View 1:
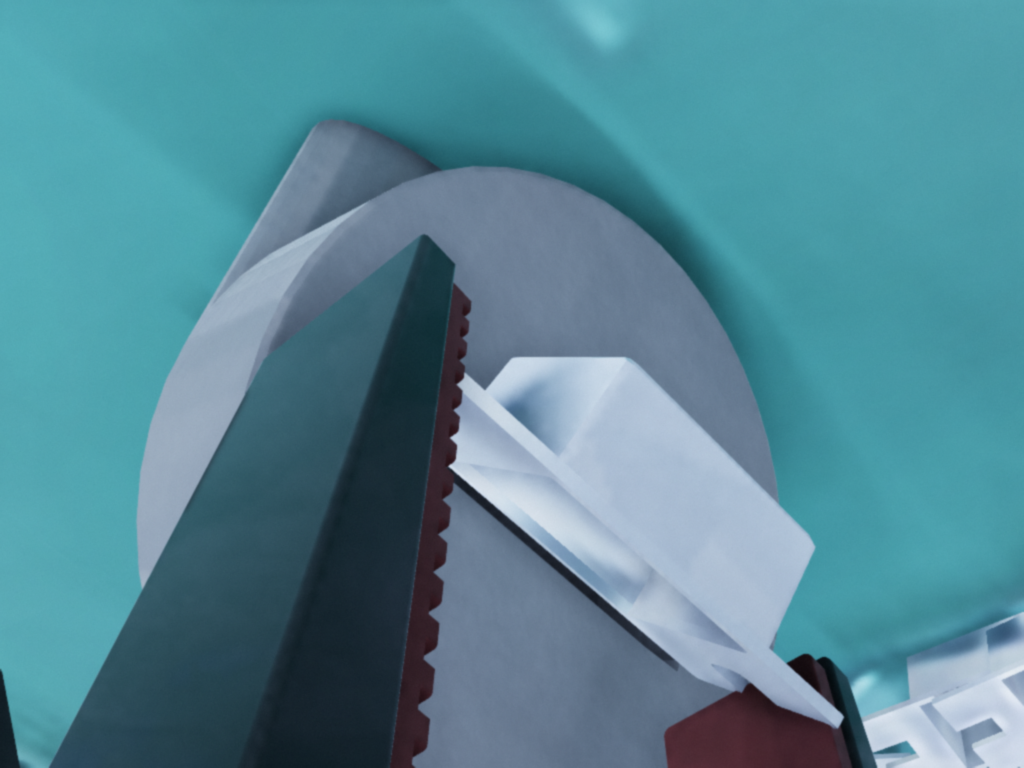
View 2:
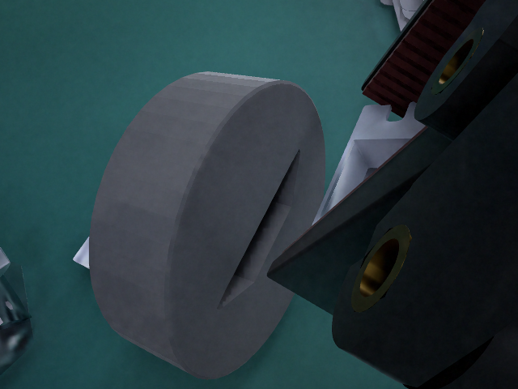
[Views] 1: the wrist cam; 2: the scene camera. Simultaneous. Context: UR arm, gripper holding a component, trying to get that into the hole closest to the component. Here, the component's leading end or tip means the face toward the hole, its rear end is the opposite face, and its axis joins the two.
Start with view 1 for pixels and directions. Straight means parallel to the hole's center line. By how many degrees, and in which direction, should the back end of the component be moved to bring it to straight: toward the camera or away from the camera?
9°, away from the camera
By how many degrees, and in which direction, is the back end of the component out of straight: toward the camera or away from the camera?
9°, toward the camera
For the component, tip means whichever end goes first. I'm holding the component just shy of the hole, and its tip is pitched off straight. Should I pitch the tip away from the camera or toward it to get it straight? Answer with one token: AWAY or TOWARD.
TOWARD
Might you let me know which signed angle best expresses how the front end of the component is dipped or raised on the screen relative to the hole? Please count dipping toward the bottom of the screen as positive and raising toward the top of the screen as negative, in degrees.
-8°
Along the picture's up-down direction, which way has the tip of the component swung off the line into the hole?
Upward
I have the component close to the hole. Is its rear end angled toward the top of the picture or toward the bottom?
Bottom
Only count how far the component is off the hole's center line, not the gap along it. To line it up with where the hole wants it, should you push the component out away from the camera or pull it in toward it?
Push out
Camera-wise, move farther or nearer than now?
Farther
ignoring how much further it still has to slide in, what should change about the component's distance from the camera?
make it farther
